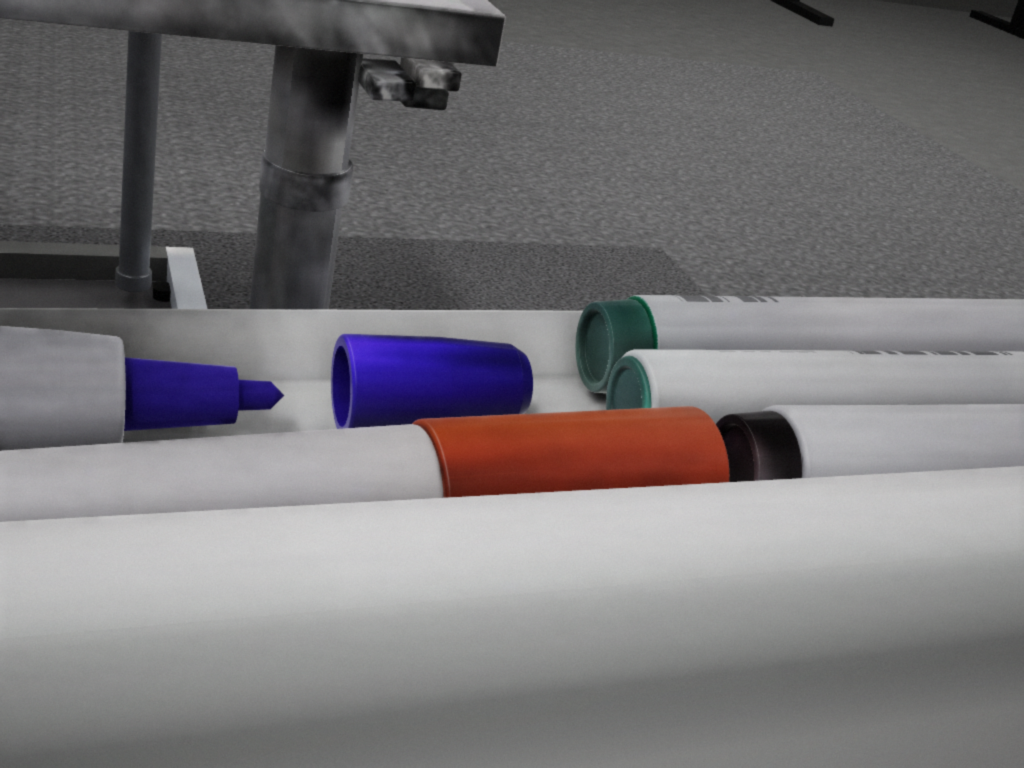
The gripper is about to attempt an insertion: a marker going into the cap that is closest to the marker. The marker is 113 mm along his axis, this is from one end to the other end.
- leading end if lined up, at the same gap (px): x=281, y=387
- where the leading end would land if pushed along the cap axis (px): x=344, y=394
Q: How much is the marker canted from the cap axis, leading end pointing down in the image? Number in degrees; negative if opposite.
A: 2
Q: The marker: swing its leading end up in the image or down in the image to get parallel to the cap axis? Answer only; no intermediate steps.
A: up
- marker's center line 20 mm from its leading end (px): x=137, y=394
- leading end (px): x=284, y=395
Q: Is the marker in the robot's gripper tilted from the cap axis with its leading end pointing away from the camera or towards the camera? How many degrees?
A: 1 deg away
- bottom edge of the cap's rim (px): x=341, y=427
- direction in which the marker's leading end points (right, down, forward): [0.93, 0.01, 0.38]
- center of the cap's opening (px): x=341, y=386
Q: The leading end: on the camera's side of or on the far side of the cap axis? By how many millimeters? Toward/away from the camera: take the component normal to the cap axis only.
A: 2.0 mm to the camera's side
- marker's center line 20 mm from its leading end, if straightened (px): x=136, y=398
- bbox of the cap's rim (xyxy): [332, 345, 350, 426]
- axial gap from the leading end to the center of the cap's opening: 8.6 mm
